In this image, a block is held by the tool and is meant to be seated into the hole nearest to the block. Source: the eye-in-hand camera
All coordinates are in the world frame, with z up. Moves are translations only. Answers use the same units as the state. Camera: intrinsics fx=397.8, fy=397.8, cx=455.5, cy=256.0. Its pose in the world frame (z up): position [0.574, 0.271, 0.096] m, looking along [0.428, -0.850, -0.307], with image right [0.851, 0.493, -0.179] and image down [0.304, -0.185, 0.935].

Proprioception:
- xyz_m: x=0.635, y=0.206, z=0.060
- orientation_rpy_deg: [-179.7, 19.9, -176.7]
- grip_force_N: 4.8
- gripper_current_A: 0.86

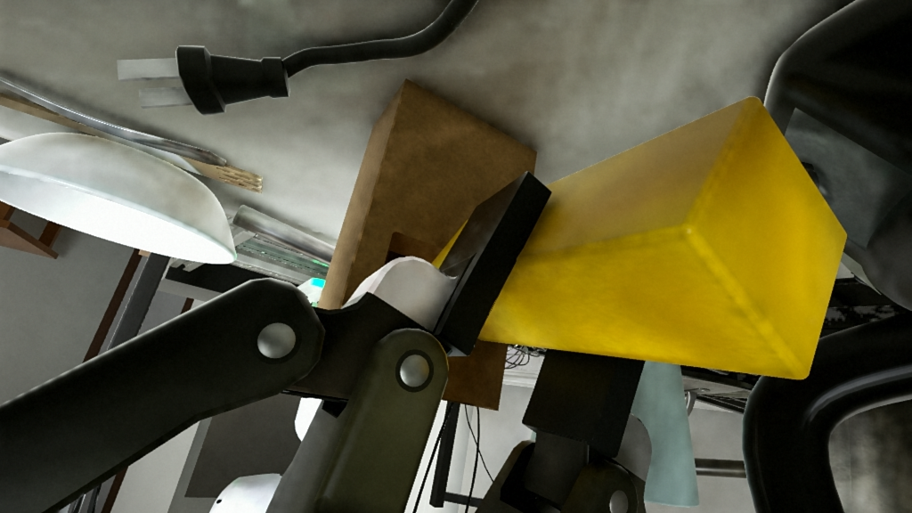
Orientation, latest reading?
[-179.7, 19.9, -176.7]
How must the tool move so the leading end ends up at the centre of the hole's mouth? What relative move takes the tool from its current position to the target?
x=-0.011, y=-0.008, z=0.006
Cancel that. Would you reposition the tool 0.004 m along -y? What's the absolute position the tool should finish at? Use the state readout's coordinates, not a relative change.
x=0.635, y=0.202, z=0.060
